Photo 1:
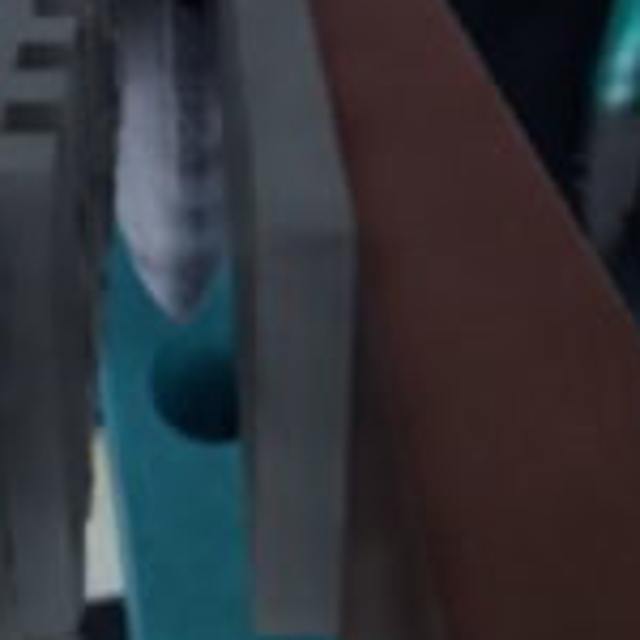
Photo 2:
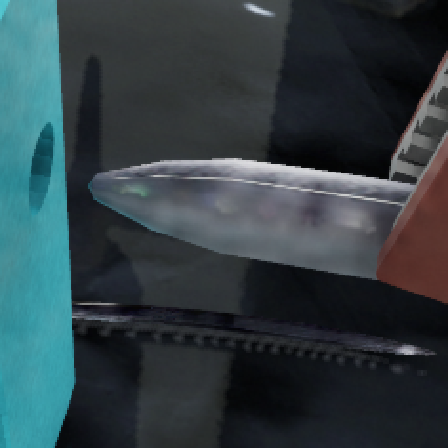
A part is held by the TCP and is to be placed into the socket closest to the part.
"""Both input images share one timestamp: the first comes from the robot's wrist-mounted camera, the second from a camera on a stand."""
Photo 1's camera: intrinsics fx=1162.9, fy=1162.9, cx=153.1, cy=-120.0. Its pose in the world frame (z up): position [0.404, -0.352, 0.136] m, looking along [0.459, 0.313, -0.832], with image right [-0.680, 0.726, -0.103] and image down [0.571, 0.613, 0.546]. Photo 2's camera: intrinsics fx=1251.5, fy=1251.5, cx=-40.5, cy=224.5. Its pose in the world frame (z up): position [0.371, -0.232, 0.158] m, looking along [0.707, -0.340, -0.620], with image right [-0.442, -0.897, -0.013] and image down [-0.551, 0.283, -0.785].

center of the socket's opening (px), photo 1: x=210, y=381
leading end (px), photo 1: x=183, y=315
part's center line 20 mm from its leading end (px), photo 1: x=178, y=155
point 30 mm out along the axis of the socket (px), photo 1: x=211, y=132
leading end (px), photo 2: x=87, y=184
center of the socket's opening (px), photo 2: x=41, y=169
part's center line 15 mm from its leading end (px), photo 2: x=217, y=206
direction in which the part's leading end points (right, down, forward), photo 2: [-0.95, -0.17, 0.27]
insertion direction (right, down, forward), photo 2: [-0.94, -0.20, 0.27]
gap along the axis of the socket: 5 mm
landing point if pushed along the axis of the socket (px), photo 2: x=47, y=177
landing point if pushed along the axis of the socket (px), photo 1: x=184, y=350
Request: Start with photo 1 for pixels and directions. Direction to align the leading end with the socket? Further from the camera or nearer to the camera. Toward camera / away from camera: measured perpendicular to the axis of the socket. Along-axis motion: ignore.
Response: nearer
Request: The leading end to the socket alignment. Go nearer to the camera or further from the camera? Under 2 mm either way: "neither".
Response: nearer
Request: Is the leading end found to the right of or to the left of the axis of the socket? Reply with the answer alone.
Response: left
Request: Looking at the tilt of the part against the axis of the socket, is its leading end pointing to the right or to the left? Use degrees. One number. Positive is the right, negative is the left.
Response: 1
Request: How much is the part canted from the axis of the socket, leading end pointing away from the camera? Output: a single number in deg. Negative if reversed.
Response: 1
